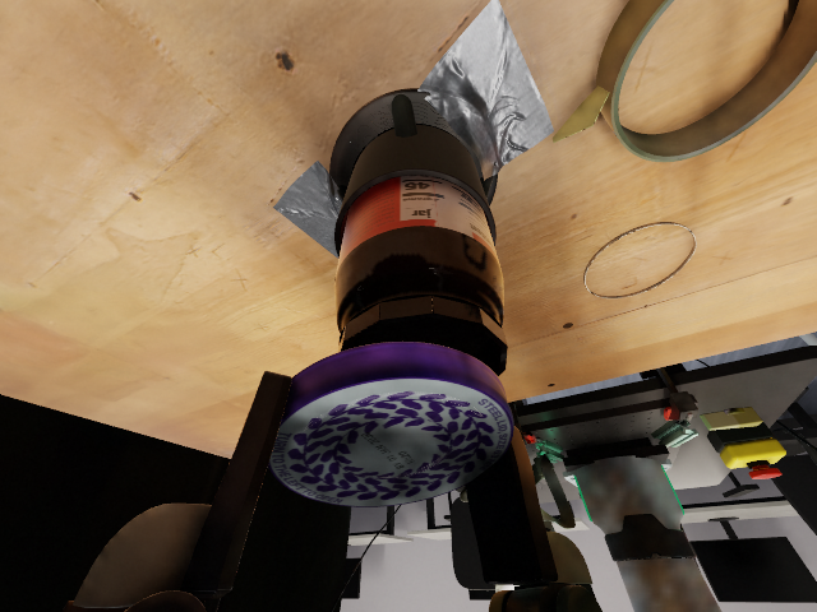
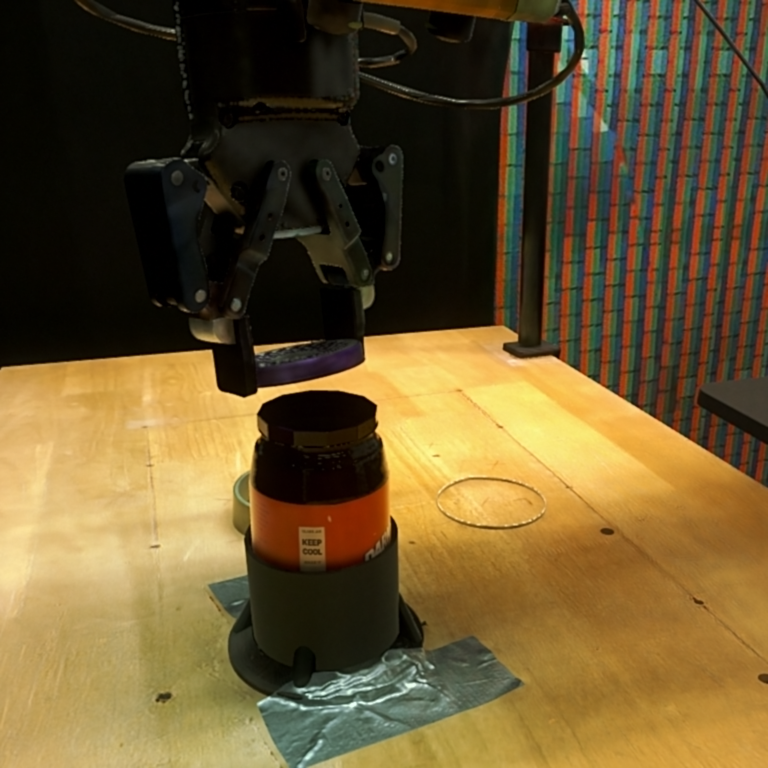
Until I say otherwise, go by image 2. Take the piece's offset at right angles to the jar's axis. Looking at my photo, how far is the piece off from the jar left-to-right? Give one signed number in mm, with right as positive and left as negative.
-9.3 mm

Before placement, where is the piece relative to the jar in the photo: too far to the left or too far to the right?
It's too far to the left.

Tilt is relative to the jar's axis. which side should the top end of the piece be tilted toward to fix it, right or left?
right

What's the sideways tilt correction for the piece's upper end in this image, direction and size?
Right, 8°

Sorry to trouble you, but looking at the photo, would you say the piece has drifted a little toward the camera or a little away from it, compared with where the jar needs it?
toward

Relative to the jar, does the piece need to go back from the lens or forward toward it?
Back from the lens, 7.2 mm.

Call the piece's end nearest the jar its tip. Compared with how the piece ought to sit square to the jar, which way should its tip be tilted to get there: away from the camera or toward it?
Away from the camera

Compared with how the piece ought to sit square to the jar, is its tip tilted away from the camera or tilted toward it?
Toward it
